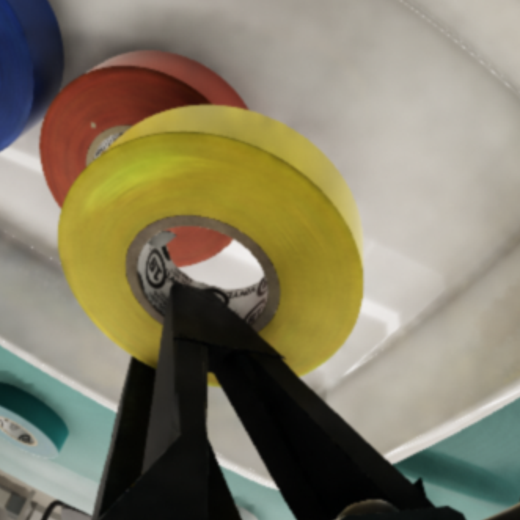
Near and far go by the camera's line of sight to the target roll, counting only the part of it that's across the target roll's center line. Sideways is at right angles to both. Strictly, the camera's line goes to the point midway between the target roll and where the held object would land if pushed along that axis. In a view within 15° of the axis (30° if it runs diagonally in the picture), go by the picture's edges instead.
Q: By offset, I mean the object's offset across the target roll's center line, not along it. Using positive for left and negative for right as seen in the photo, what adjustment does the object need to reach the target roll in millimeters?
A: +30.3 mm
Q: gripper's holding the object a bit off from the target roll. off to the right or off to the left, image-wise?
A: to the right
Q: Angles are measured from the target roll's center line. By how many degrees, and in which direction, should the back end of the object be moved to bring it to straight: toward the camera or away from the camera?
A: 4°, away from the camera
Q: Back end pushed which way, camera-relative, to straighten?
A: Away from the camera.
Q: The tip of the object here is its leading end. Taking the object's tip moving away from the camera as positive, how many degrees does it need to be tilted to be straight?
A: -4°
